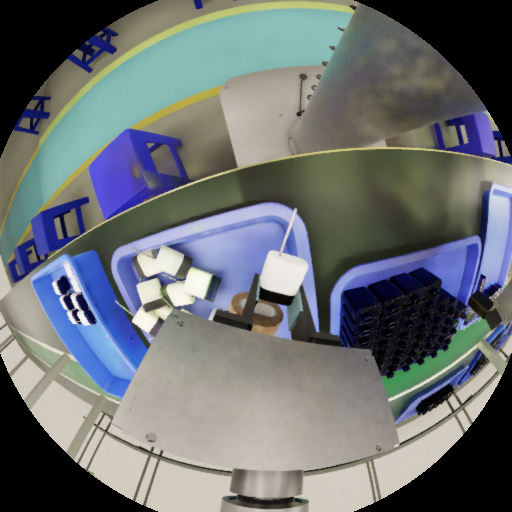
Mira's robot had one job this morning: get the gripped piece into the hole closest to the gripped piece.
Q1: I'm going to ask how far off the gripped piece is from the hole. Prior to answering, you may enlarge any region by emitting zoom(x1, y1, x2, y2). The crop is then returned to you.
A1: zoom(170, 170, 340, 340)
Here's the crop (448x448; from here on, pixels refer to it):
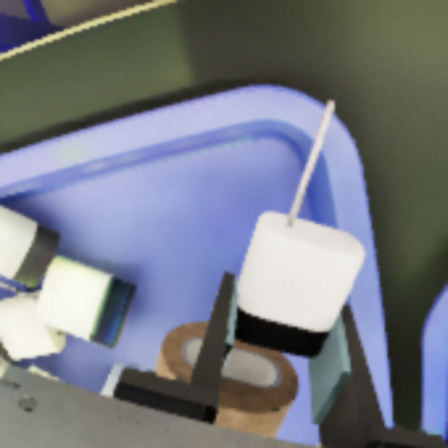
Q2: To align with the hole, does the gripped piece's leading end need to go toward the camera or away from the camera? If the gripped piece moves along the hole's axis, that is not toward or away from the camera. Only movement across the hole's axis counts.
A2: away
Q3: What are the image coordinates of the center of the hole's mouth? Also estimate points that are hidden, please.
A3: (232, 362)
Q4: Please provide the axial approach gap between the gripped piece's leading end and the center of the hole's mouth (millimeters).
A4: 25.8
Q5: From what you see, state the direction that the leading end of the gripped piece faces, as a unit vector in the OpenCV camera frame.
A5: [-0.26, 0.87, 0.42]
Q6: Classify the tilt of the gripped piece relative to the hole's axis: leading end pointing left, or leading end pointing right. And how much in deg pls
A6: 1° right
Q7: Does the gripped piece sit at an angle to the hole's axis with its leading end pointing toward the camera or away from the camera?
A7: away
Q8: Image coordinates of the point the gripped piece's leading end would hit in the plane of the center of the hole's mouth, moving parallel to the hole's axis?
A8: (251, 384)
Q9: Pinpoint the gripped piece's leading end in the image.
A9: (273, 335)
